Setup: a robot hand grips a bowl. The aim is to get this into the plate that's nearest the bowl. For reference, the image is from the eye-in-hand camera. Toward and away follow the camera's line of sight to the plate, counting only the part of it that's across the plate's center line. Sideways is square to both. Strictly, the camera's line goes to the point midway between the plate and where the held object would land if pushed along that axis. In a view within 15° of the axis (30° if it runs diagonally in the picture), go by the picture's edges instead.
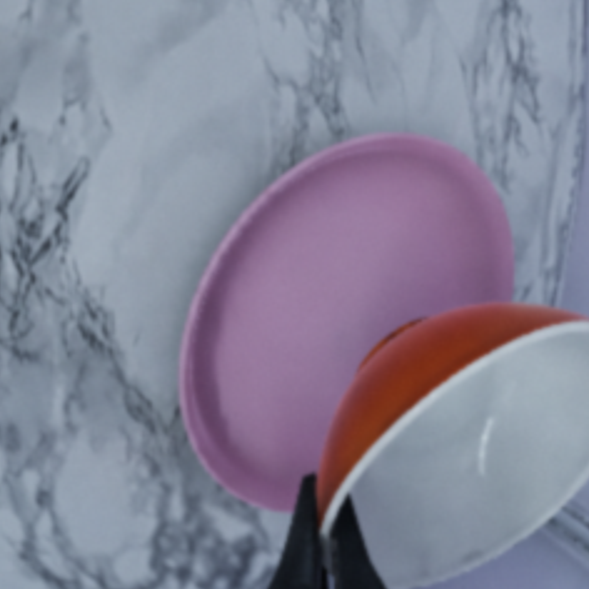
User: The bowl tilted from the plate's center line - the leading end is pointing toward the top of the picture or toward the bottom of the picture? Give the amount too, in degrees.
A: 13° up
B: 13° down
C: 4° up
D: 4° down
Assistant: A
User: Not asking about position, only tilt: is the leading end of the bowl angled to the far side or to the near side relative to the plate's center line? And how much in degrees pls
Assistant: 8° to the far side
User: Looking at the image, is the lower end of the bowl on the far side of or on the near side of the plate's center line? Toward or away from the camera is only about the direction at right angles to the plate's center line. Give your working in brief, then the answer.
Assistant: Leading end at (420, 382), plate at (388, 350)
Gap along the axis ≈ 37.5 mm
Pushed straight in, it lands at (363, 343)
Its miss has a component of 25.7 px to the near side
Scale that way ≈ 1.45 px/mm
Offset = 25.7 / 1.45 = 17.7 mm
So: Near side
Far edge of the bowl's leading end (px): (457, 408)
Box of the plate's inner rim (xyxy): [188, 138, 512, 510]
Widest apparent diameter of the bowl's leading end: 152 px
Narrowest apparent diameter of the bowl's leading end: 101 px
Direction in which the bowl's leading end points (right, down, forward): [-0.33, -0.50, 0.80]
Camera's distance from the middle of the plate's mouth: 21.3 cm
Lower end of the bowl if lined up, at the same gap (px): (445, 387)
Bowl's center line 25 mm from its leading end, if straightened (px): (467, 413)
